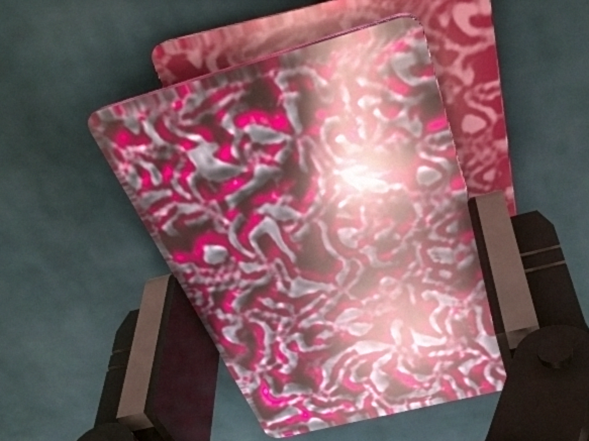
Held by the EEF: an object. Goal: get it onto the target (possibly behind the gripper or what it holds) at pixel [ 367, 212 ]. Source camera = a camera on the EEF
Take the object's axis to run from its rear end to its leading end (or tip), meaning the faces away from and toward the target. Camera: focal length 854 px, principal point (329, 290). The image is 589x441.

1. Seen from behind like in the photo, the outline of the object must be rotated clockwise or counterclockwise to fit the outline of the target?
clockwise
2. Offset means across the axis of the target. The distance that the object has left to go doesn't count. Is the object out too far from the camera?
Yes
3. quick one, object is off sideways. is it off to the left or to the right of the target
to the left
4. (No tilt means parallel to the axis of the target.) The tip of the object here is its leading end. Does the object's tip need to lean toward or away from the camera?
It needs to lean toward the camera.
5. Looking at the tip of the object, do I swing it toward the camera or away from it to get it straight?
Toward
